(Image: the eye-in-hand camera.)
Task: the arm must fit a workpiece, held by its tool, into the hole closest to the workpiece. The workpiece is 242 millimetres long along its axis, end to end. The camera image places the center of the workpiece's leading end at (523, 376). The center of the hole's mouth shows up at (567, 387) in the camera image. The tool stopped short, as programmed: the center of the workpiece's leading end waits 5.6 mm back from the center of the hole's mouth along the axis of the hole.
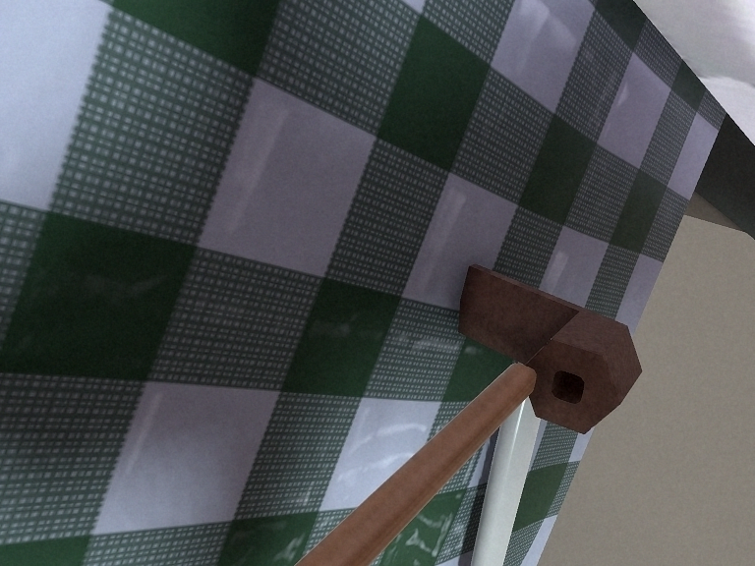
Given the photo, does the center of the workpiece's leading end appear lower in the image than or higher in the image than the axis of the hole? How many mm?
3 mm higher

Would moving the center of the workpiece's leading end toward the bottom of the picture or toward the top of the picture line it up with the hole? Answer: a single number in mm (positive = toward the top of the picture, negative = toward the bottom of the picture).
-3

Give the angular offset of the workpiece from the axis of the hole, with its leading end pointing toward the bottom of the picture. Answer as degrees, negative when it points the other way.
-0.1

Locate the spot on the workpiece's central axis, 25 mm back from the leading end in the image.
(474, 424)

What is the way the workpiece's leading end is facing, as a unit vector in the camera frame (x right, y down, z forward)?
[0.52, -0.26, 0.81]

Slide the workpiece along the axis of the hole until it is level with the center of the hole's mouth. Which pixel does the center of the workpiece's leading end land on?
(532, 367)

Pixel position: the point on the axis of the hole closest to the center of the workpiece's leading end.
(559, 397)

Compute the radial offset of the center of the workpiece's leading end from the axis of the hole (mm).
8
